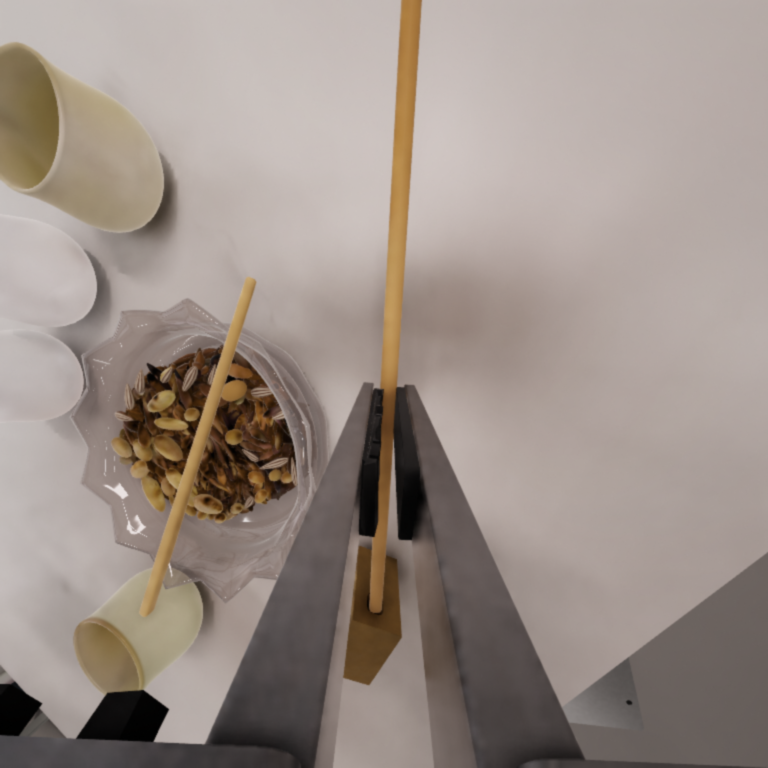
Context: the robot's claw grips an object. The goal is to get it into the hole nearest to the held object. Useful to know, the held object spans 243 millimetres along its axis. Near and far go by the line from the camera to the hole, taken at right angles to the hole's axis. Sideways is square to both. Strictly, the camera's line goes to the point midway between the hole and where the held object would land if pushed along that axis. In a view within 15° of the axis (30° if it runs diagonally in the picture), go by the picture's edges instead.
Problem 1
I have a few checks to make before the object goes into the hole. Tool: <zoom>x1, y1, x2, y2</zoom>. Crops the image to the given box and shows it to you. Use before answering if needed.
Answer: <zoom>350, 550, 450, 650</zoom>
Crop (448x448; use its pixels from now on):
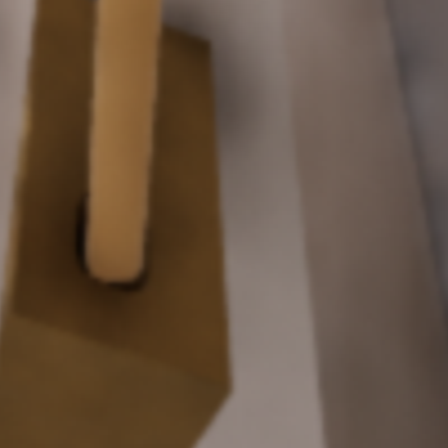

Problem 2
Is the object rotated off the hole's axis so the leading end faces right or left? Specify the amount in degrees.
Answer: Right, 16°

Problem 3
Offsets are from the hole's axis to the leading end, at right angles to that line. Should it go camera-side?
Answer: No.

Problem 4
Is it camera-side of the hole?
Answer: Yes.

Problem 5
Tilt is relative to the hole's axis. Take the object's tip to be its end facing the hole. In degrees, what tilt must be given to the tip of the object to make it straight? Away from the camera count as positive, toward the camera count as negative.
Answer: -16°

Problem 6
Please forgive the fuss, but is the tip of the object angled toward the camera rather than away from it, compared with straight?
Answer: No
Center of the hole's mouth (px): [113, 240]
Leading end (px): [114, 252]
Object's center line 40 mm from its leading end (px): [127, 24]
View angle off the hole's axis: 40°
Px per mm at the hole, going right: 8.9
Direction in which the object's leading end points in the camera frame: [-0.05, 0.94, 0.34]
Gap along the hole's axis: 2.0 mm
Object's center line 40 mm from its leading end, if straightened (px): [257, 19]
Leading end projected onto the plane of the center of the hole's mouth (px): [107, 263]
